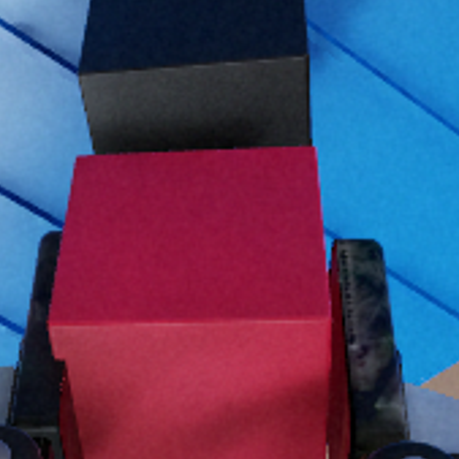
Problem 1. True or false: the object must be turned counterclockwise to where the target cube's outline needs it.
True
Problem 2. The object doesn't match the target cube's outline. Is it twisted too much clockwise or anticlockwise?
clockwise
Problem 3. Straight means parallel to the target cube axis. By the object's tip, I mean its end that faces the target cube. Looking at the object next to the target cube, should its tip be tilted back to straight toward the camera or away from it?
Its tip should be tilted back toward the camera.
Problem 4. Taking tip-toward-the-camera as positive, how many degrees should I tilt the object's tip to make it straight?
2.1 degrees
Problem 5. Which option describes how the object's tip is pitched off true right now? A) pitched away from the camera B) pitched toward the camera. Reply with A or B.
A
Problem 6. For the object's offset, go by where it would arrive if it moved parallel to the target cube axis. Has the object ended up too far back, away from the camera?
Yes
